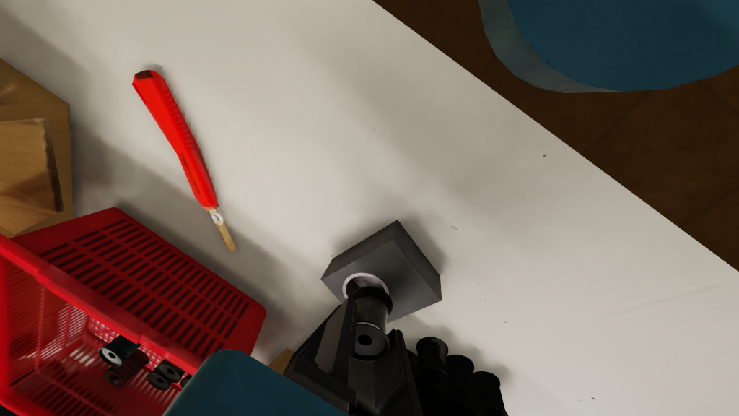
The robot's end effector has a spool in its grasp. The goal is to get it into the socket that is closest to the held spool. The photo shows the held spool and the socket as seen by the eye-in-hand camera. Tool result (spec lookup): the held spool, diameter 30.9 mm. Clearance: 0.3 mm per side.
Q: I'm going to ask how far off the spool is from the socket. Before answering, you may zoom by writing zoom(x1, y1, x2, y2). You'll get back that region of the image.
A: zoom(310, 240, 420, 350)
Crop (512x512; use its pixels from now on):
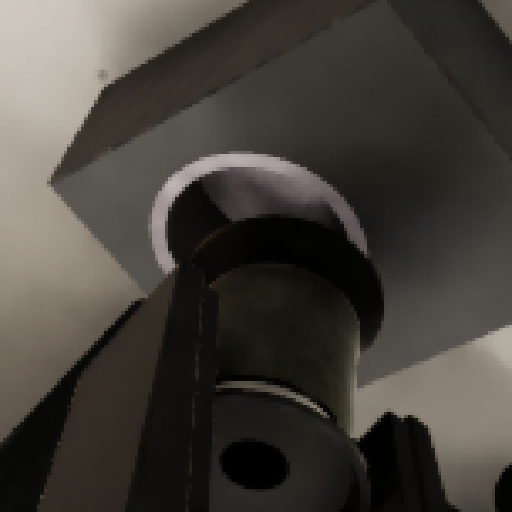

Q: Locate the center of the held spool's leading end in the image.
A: (283, 295)

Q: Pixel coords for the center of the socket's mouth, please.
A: (257, 245)

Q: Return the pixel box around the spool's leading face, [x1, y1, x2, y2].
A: [184, 215, 384, 370]

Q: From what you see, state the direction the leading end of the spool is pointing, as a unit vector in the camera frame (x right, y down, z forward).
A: [0.13, -0.40, 0.91]

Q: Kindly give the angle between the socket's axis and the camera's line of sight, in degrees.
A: 42 deg

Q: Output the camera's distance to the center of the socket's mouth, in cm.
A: 21.6 cm

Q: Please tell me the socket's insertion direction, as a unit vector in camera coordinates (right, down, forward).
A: [0.20, -0.38, 0.90]

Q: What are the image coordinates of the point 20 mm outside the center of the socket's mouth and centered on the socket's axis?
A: (229, 332)

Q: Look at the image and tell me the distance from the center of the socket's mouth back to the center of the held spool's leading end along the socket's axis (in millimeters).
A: 14.1 mm

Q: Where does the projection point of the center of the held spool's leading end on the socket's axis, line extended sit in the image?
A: (238, 305)

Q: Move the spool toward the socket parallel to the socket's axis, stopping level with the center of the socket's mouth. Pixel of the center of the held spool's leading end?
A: (300, 234)

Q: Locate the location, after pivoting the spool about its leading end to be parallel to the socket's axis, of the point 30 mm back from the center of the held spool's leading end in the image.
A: (240, 454)

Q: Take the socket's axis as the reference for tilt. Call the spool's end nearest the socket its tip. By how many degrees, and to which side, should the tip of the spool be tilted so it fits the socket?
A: 4° to the right

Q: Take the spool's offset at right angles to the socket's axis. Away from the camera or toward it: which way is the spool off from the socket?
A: toward

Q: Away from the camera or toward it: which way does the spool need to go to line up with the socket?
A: away

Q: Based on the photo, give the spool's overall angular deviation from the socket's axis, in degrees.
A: 4 deg
